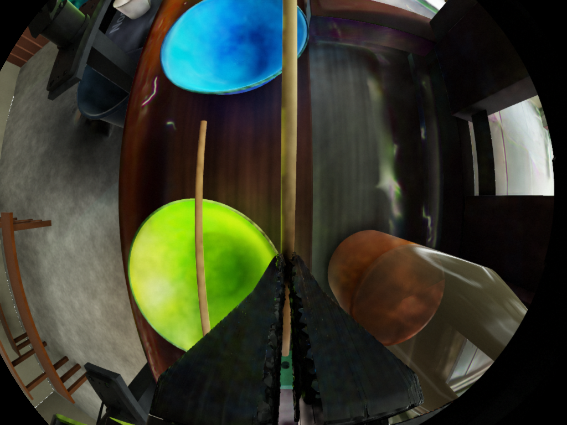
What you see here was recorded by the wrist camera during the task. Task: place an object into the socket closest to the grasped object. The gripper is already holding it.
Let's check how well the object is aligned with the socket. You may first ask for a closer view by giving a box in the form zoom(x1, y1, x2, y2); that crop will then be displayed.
zoom(230, 310, 330, 410)
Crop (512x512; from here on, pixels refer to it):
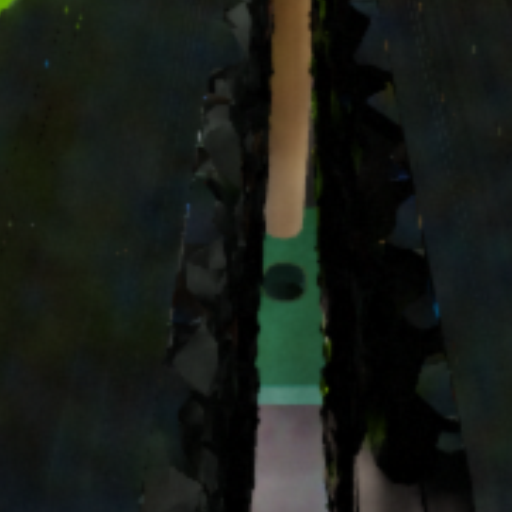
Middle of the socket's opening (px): (284,281)
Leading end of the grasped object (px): (282,220)
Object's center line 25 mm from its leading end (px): (284,159)
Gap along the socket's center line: 21.1 mm
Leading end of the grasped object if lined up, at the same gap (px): (285,241)
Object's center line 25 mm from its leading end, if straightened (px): (284,158)
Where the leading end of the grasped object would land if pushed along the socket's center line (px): (282,262)

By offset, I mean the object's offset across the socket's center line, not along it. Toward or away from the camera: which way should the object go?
Toward the camera

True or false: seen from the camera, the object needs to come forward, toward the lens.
True

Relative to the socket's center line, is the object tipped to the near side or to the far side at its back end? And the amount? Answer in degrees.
0°
